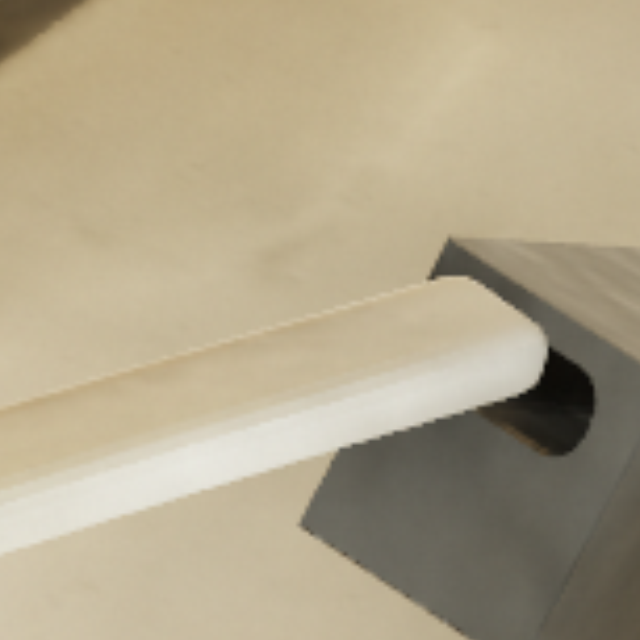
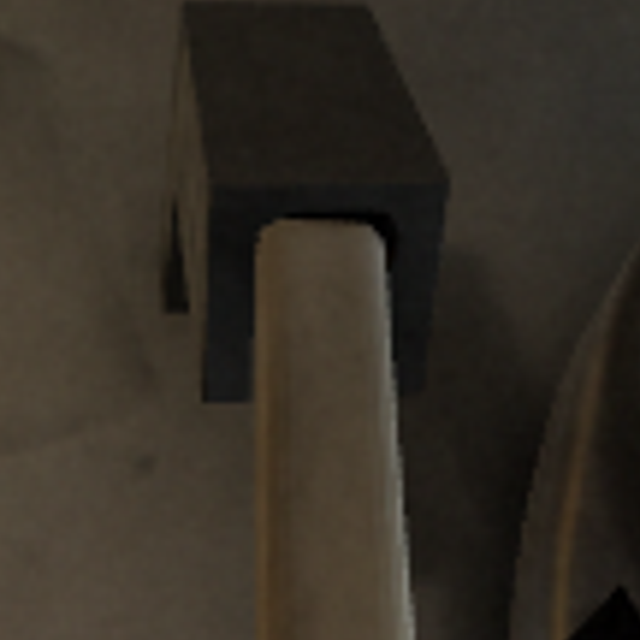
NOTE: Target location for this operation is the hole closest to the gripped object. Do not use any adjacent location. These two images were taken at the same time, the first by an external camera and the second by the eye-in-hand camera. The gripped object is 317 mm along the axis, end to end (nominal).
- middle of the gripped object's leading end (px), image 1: (505, 327)
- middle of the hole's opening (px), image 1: (526, 388)
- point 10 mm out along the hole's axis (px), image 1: (483, 387)
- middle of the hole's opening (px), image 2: (335, 244)
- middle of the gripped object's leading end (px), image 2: (319, 230)
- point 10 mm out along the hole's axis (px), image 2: (349, 290)
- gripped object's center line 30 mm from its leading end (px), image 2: (327, 449)
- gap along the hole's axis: 4.8 mm
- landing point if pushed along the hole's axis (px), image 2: (313, 209)
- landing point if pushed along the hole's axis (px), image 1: (526, 328)

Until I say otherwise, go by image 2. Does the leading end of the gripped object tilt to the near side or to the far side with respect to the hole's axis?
near side

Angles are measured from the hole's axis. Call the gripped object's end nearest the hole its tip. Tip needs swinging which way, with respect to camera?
Away from the camera.

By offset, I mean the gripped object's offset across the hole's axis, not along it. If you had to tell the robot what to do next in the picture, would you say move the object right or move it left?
I'd say move it right.

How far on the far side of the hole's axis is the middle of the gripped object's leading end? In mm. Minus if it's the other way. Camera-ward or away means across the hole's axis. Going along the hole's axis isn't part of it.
-6.0

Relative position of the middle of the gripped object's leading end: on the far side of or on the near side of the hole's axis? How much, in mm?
near side, 6.0 mm

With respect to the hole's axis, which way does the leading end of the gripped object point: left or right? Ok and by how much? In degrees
right, 11 deg

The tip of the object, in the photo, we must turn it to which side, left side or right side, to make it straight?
left

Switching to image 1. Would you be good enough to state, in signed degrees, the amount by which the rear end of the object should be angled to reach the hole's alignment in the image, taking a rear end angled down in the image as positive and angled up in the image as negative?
-14°

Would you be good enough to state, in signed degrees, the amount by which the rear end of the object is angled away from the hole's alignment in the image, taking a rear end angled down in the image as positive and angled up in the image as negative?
+14°
